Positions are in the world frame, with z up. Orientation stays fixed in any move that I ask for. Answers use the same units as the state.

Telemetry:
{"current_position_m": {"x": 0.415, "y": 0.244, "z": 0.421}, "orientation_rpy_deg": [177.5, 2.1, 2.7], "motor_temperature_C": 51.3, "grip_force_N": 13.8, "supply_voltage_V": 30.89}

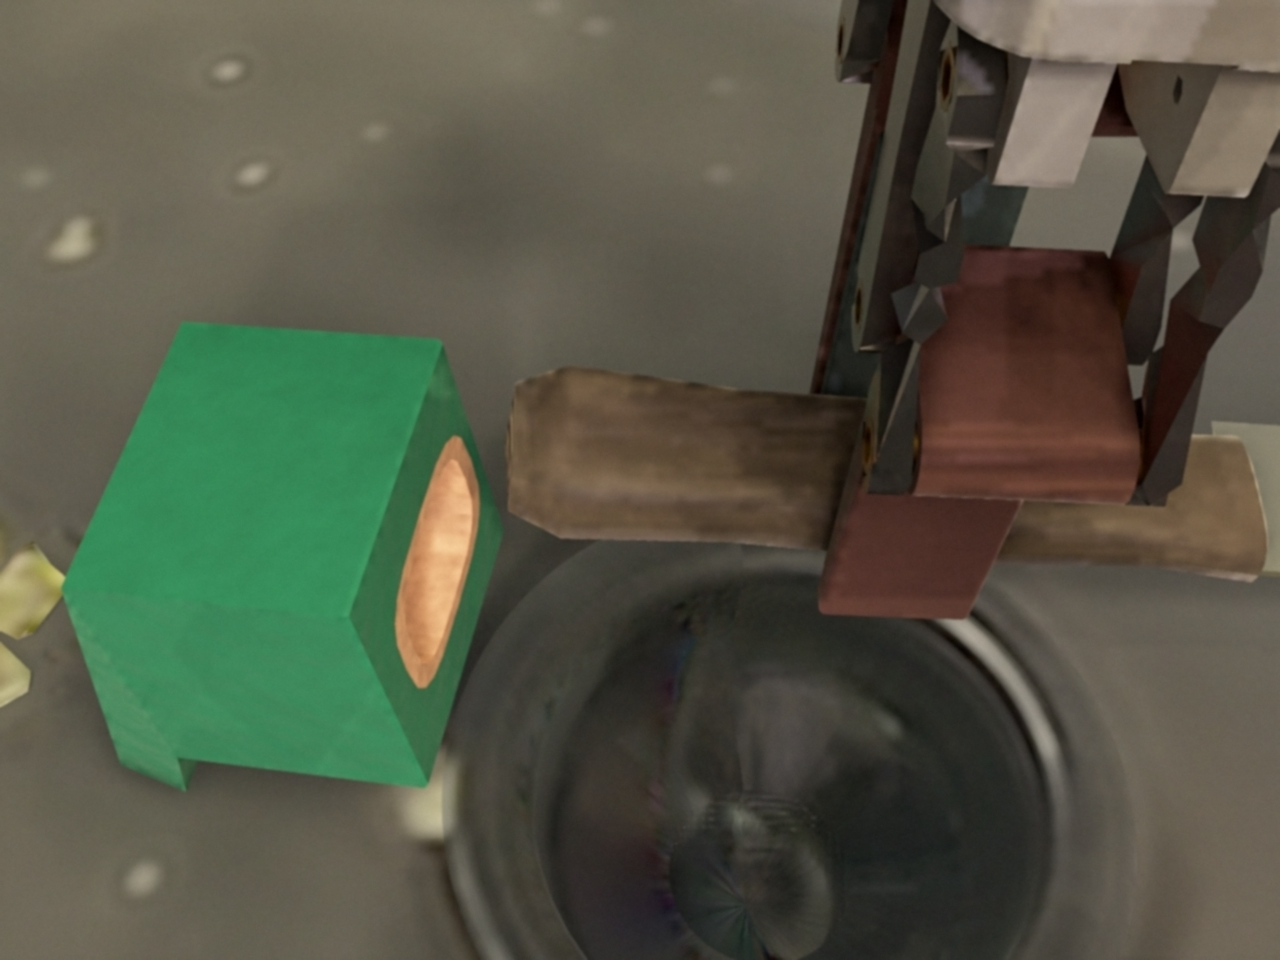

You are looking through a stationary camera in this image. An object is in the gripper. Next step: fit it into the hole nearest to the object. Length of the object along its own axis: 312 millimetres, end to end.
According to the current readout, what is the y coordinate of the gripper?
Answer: 0.244

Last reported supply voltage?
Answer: 30.89 V
